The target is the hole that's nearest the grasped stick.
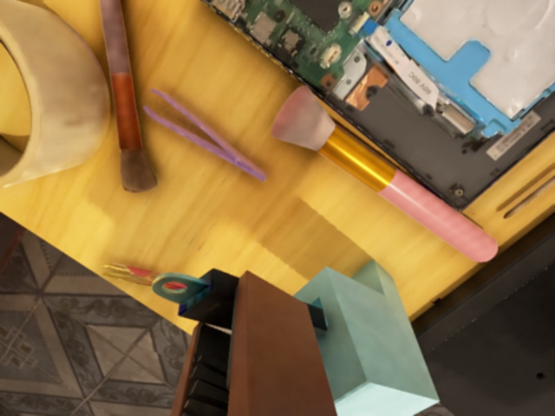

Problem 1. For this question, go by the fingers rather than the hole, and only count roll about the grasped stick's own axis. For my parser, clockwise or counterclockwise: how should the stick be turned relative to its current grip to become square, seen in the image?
counterclockwise

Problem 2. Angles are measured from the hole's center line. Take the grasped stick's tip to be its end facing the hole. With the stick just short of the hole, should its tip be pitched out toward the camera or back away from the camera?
Out toward the camera

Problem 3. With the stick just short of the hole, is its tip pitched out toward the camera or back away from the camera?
Back away from the camera

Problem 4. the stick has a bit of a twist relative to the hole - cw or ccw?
cw

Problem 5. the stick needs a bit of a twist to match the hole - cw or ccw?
ccw

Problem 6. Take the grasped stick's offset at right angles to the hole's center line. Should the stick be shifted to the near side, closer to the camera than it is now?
No

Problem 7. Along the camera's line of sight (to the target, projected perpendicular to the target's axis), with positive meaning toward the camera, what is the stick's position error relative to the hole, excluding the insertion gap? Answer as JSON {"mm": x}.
{"mm": 4.5}

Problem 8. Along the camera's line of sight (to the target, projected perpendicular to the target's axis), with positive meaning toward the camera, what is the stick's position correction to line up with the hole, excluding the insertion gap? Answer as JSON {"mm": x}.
{"mm": -4.5}

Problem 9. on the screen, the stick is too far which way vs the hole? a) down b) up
a

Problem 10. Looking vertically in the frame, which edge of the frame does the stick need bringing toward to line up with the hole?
The top edge

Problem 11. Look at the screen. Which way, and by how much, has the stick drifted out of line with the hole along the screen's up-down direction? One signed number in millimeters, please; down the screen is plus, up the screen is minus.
+0.7 mm
